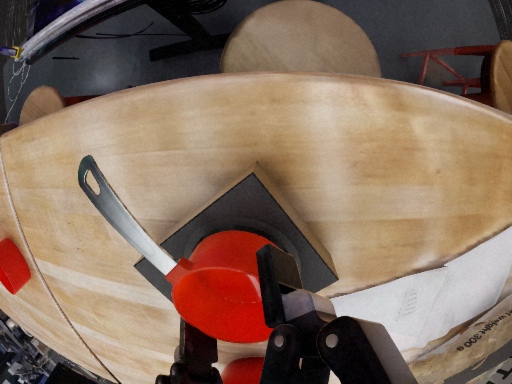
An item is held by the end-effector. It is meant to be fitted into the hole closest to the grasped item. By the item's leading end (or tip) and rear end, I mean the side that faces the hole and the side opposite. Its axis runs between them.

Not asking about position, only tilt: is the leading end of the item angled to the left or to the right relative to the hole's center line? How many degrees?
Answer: 1.1° right

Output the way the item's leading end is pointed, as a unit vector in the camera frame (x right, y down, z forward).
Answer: [0.11, -0.37, 0.92]

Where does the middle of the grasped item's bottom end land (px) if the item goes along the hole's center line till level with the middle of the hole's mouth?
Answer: (241,265)

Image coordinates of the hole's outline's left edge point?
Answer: (191,258)

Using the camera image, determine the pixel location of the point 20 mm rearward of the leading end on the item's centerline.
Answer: (234,294)

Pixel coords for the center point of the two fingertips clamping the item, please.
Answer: (230,277)

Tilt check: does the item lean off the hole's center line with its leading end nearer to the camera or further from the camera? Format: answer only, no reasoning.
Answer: Nearer

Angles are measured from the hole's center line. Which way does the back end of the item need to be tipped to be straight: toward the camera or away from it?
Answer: The back end needs to be tipped toward the camera.

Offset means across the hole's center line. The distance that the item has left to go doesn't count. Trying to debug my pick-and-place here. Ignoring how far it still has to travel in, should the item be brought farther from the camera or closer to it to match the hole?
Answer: Farther

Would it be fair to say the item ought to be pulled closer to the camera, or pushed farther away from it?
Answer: pushed

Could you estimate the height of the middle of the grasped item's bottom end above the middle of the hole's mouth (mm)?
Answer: 5

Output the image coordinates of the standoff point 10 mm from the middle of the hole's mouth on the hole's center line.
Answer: (238,281)

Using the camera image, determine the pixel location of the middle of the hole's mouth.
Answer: (240,270)

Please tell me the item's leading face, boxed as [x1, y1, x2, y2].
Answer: [193, 229, 289, 302]

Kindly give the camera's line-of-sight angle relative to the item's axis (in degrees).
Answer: 42.8

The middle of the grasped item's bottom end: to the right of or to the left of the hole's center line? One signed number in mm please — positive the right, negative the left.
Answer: 0
